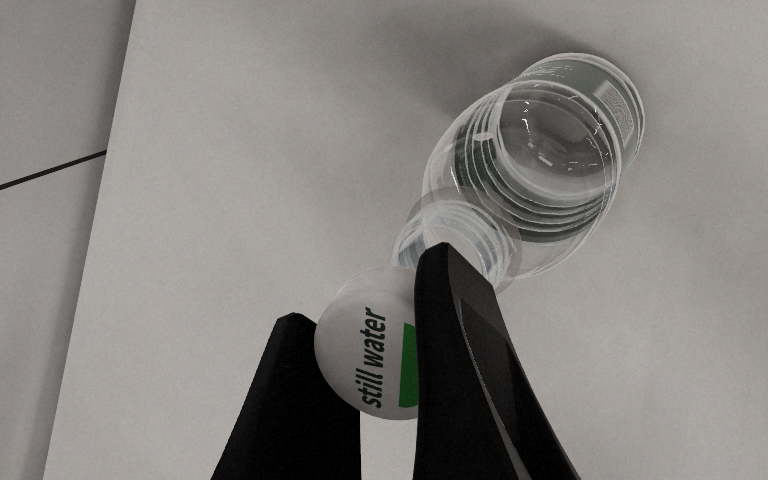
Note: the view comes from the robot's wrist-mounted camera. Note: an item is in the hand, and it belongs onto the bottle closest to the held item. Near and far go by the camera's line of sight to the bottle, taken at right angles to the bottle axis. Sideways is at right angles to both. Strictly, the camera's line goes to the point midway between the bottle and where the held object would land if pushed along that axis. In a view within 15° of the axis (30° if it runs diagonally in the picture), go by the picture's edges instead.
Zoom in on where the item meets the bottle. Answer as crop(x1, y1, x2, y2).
crop(260, 160, 550, 450)
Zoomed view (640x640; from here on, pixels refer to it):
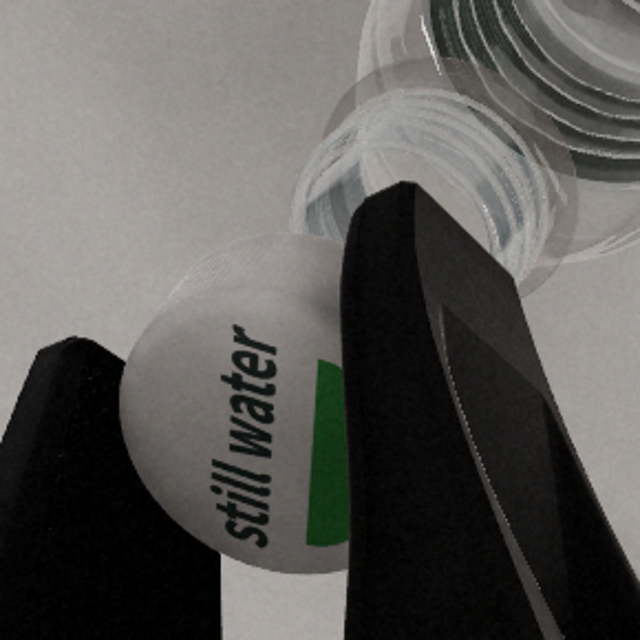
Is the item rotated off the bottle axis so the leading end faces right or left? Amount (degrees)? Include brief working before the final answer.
Leading end at (307,375)
10 mm back along its center line: (275,430)
If it were straight, that would be at (264,425)
The difference has a component of 11.5 px right
At about 10.8 px/mm, that's 11.5 / 10.8 = 1.1 mm
Its tail end leans asin(1.1 / 10) = 6° that way, so its leading end points left
Final answer: left, 6 degrees
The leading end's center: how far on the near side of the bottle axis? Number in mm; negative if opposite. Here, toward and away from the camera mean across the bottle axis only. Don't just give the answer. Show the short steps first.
Leading end at (307,375), bottle at (391,245)
Gap along the axis ≈ 22.3 mm
Pushed straight on, it lands at (387,283)
Its miss has a component of 30.4 px to the far side
Scale that way ≈ 7.69 px/mm
Offset = 30.4 / 7.69 = 4.0 mm
Final answer: -4.0
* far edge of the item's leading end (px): (225,468)
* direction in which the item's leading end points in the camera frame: [0.32, -0.40, 0.86]
